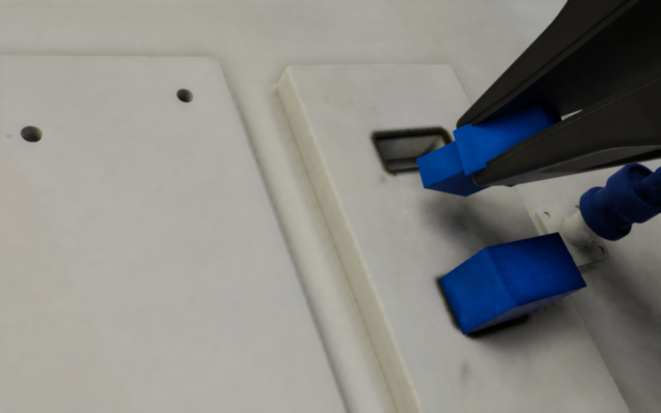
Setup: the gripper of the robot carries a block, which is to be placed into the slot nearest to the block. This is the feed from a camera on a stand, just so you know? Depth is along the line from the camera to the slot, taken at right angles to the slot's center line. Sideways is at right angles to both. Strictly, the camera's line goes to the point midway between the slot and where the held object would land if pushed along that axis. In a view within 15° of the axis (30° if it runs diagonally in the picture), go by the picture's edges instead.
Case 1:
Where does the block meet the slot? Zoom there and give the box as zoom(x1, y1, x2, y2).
zoom(310, 80, 520, 290)
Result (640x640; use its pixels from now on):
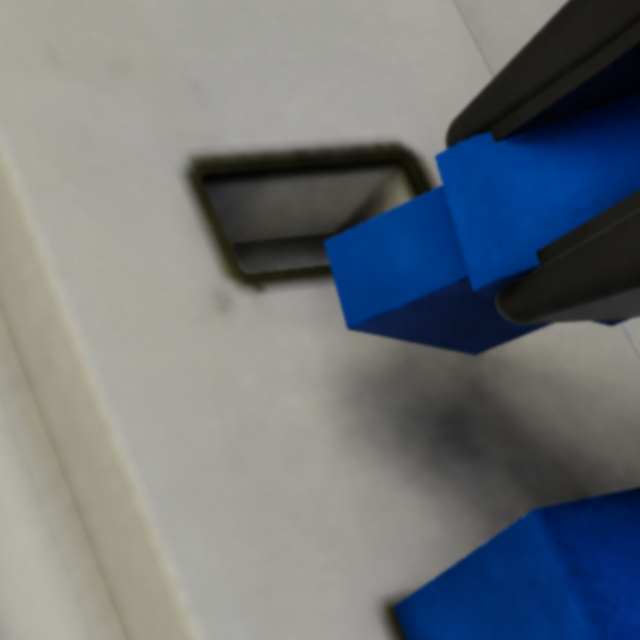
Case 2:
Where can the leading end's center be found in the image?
[402, 301]
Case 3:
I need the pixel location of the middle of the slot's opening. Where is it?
[328, 213]
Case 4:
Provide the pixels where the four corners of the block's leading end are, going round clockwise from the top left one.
[321, 240], [452, 274], [477, 356], [346, 330]
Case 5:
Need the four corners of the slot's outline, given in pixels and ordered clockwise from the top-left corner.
[199, 174], [405, 158], [451, 249], [243, 273]
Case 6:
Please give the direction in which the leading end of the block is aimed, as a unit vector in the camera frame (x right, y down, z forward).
[-0.74, 0.35, 0.58]
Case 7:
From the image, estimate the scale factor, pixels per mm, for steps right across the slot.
13.2
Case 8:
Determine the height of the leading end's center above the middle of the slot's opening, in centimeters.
0.79 cm
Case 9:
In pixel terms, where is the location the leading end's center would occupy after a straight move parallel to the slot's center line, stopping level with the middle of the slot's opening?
[343, 357]
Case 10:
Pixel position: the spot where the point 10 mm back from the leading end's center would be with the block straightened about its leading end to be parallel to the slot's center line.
[486, 222]
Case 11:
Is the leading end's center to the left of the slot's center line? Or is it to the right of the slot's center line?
Right
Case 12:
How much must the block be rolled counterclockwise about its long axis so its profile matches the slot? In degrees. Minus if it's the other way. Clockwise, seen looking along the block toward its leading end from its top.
3
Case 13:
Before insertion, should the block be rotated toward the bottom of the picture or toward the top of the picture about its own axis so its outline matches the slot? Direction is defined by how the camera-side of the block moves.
Down
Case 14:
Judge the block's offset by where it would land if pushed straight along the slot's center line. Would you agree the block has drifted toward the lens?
Yes
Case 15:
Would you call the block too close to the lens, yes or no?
Yes
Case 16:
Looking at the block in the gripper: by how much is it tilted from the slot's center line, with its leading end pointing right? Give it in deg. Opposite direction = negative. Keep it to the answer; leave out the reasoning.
-18
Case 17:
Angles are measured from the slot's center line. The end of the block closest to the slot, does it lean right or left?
It leans left.
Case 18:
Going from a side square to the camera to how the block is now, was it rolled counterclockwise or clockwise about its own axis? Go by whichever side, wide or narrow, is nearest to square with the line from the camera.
Clockwise
